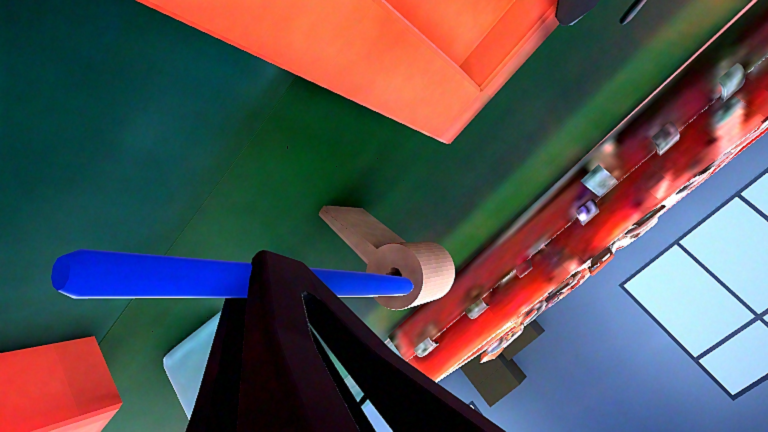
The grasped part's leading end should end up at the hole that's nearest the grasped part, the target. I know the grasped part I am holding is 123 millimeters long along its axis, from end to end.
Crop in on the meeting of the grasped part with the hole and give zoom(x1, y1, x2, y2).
zoom(360, 230, 470, 340)
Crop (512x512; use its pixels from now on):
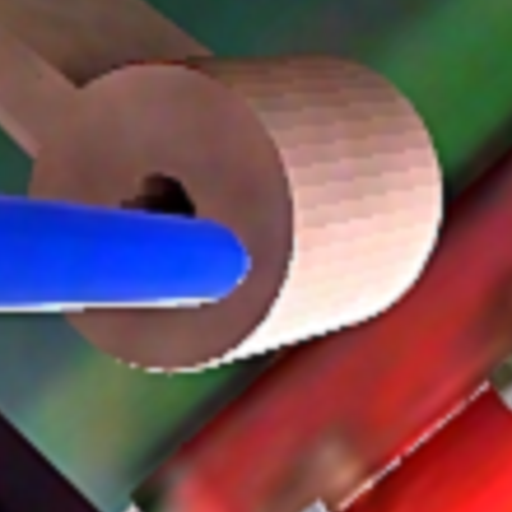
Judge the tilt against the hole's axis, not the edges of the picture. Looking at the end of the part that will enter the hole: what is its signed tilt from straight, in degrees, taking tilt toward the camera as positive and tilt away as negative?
-3°
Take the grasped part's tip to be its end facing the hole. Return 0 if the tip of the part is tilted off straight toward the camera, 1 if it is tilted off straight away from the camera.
1
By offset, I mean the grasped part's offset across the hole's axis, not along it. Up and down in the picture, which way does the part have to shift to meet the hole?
Up
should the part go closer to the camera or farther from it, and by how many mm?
farther from the camera, 8.0 mm
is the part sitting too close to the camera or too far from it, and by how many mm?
too close to the camera, 8.0 mm
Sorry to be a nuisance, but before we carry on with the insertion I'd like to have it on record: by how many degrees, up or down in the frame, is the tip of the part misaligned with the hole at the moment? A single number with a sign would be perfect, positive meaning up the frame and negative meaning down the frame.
-6°
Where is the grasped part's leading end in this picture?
(232, 262)
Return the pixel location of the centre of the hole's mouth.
(156, 216)
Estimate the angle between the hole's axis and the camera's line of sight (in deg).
30
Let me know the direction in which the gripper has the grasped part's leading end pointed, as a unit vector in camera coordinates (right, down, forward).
[0.49, 0.15, 0.86]
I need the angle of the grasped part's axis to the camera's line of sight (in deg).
26
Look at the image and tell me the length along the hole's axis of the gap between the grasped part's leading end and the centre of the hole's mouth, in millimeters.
2.9
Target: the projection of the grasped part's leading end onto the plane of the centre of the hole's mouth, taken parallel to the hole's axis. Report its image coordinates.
(248, 258)
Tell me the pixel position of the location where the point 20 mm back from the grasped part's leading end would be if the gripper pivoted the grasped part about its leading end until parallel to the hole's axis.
(107, 289)
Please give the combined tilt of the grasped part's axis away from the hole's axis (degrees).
7
